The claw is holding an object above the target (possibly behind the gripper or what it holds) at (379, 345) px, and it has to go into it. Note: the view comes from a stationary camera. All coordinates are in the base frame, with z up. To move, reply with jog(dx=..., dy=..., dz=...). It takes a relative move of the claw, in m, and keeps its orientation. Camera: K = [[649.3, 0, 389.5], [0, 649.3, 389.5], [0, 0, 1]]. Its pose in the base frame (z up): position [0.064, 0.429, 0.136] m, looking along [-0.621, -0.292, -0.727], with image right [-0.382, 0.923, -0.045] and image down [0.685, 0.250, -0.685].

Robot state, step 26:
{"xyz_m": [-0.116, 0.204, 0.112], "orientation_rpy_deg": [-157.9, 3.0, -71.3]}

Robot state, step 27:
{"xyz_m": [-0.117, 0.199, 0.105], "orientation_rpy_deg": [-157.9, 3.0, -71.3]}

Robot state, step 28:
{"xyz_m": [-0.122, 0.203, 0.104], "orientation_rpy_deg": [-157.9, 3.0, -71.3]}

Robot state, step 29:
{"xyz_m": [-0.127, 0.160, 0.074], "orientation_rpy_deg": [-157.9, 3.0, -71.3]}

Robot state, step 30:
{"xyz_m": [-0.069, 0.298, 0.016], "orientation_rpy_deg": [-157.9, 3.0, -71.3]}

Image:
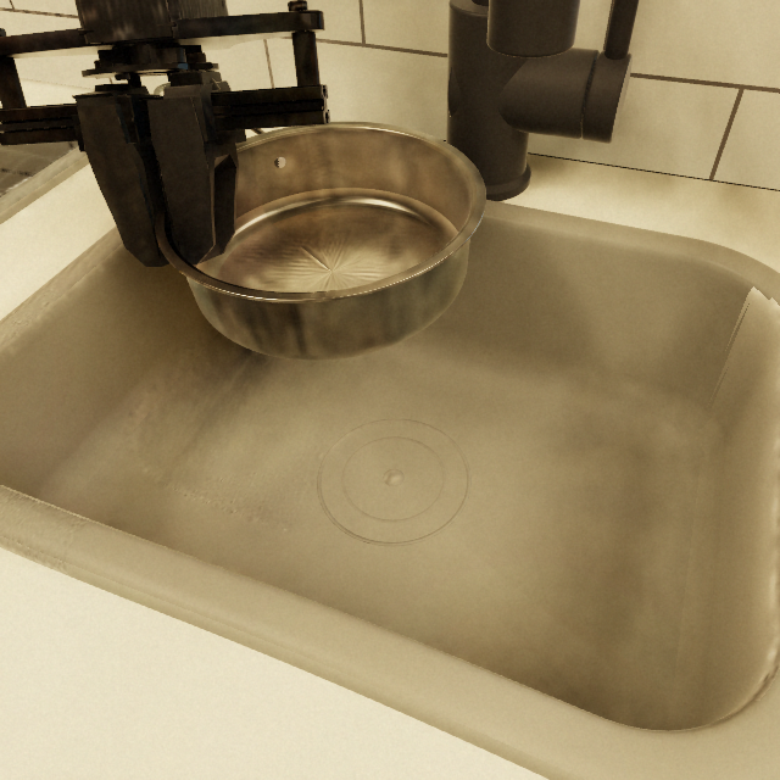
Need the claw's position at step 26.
[-0.116, 0.204, 0.112]
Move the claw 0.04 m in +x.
jog(dx=0.040, dy=0.000, dz=0.000)
